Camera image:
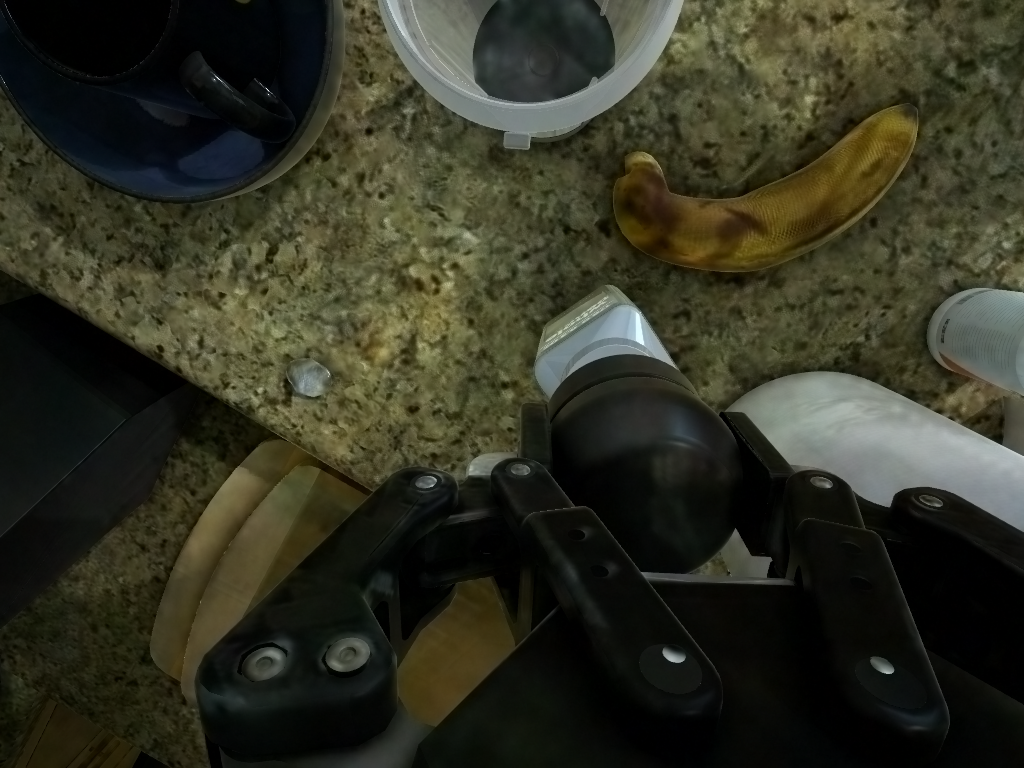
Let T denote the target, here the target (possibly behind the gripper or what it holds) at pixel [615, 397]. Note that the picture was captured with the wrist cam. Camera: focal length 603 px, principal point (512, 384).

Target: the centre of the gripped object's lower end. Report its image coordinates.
(622, 426)

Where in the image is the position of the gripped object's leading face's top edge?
(628, 352)

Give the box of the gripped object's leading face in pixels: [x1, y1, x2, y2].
[543, 353, 702, 491]

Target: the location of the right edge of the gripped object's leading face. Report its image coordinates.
(702, 425)

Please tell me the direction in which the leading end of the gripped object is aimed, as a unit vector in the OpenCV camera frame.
[0.02, -0.45, 0.89]

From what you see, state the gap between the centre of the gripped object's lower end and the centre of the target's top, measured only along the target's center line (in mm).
59 mm

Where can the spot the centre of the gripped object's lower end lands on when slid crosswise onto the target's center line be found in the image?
(630, 448)

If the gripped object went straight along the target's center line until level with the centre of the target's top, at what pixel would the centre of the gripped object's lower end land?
(608, 380)

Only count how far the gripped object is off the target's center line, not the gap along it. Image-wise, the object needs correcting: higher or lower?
Lower

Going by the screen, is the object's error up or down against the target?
The error is up on the screen.

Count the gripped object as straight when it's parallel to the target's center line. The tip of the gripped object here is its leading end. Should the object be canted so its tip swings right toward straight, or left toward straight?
Right

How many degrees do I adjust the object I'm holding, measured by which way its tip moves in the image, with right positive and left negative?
4°

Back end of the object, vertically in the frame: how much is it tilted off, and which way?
13°, down

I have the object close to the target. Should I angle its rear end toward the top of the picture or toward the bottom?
Top

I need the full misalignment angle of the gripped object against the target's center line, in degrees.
14°
